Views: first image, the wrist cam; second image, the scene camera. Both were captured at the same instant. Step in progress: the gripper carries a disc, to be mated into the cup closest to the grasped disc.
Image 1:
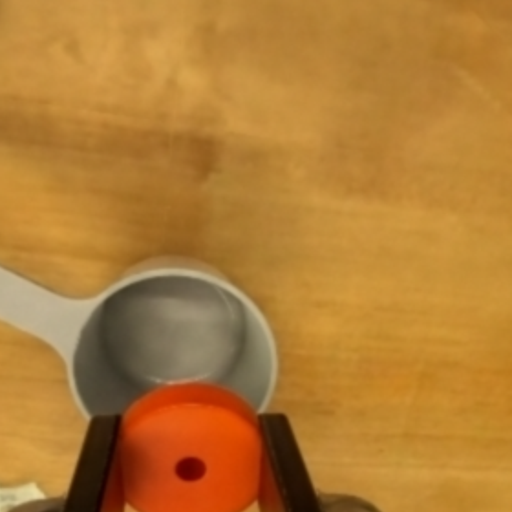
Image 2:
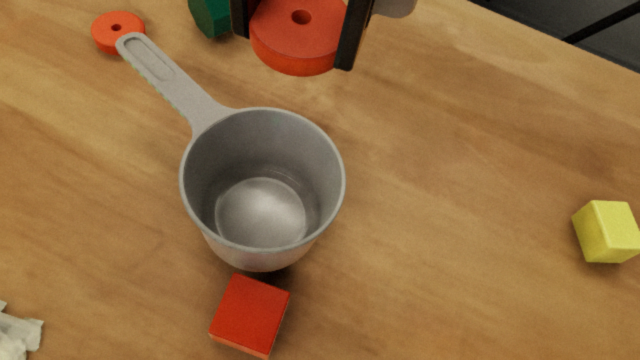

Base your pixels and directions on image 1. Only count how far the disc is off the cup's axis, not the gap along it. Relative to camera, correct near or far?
Far
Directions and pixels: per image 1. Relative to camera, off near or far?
Near
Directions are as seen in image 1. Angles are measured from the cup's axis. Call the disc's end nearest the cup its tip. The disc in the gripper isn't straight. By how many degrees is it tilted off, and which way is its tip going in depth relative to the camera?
4°, tip toward the camera
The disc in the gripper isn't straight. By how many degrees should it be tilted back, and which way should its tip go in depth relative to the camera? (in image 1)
4°, tip away from the camera
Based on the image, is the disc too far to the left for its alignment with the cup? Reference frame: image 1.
No
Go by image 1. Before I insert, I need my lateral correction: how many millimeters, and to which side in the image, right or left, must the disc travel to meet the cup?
4.5 mm, left
